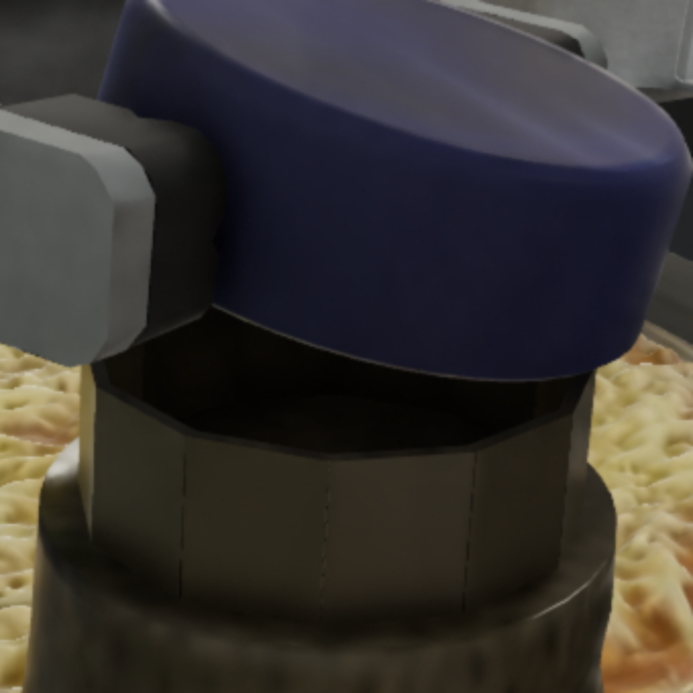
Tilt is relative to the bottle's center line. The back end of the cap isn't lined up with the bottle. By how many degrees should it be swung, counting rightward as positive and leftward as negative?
-12.7°

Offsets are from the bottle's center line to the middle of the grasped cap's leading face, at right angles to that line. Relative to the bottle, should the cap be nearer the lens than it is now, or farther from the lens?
Nearer

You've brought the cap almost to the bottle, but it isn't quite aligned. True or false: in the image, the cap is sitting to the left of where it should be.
False

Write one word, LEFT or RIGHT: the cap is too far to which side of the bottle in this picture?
RIGHT

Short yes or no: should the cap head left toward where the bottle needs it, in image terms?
Yes
